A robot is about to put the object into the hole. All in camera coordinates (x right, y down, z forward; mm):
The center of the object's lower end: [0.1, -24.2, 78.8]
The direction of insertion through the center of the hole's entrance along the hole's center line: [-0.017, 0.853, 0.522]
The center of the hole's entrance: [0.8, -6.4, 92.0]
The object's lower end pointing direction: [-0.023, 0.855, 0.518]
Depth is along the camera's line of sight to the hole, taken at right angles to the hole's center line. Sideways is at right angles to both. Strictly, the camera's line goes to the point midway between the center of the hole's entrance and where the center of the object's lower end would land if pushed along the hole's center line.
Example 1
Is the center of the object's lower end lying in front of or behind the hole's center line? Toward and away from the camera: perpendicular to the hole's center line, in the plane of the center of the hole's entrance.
in front
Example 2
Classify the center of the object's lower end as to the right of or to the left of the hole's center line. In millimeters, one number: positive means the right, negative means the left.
-1
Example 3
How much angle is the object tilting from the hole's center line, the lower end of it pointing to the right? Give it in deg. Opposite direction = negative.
0
